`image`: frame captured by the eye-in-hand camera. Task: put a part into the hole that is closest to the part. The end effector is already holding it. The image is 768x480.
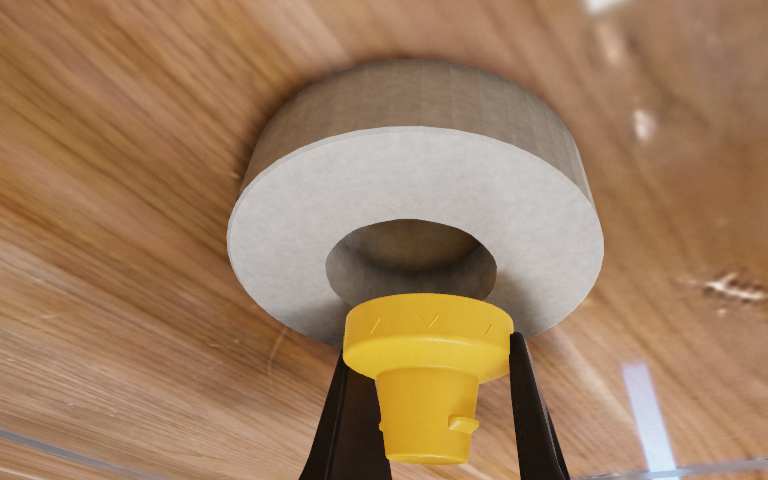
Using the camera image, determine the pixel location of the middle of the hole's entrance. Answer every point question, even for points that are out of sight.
[410, 277]

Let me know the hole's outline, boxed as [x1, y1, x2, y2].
[325, 218, 496, 322]

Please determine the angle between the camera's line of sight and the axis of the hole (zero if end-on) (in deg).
54 degrees

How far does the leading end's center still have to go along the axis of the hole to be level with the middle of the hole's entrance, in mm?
11 mm

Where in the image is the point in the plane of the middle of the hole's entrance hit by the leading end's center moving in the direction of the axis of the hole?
[428, 287]

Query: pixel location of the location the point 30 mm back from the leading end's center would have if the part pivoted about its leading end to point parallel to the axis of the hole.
[427, 451]

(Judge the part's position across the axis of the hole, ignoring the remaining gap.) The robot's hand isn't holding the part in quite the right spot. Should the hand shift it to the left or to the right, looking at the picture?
It should shift it to the left.

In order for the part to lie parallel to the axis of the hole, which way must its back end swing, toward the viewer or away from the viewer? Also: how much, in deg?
toward, 11 degrees

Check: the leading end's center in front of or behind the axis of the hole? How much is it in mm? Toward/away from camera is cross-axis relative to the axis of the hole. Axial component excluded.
behind, 4 mm
